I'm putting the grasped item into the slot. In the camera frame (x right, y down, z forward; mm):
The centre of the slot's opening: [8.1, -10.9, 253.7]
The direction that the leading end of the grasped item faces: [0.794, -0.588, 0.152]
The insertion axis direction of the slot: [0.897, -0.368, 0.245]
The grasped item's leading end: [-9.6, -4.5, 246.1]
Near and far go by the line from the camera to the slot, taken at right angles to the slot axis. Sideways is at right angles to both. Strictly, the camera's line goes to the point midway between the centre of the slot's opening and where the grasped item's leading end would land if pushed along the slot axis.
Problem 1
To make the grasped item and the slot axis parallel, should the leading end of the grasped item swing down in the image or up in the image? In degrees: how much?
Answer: 14° down

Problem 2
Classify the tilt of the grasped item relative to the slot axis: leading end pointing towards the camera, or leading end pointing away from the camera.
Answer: towards

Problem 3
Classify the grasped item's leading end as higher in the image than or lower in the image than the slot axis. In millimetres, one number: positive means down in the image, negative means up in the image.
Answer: -0.9

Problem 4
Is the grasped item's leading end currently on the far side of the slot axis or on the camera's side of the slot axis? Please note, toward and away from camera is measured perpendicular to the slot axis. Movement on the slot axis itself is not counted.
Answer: camera's side
